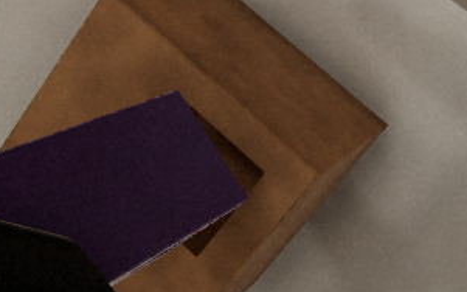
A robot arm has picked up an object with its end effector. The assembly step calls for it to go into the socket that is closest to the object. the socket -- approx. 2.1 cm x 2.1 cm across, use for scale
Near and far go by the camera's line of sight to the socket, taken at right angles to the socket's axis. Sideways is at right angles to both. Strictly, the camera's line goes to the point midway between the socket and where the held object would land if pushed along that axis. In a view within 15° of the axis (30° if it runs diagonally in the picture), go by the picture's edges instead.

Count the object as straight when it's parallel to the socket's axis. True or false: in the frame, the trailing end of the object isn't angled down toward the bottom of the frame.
True

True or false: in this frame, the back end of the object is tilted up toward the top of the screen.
True

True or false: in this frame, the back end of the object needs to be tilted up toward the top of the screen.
False

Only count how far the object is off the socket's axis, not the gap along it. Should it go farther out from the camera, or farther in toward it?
Farther out from the camera, 7 mm.

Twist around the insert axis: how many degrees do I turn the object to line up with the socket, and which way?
15.9°, counterclockwise

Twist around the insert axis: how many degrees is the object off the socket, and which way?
15.9°, clockwise

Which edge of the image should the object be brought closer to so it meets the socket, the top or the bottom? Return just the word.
bottom
